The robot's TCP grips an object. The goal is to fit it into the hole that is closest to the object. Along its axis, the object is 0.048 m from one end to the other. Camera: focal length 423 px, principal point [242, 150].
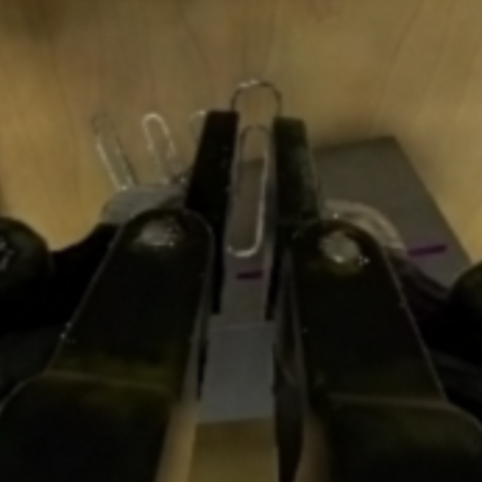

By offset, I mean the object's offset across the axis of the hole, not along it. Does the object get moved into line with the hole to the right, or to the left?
right
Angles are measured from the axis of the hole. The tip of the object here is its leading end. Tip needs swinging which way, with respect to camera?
Toward the camera.
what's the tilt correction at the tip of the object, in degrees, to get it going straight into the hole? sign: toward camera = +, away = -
+4°
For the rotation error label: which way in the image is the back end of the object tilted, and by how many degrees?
Right, 17°
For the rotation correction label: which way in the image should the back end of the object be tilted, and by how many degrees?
Left, 17°
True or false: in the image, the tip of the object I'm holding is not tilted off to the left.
False
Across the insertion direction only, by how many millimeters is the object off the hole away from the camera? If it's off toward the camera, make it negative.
-6.8 mm
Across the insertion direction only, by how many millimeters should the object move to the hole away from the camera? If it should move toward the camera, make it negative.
+6.8 mm
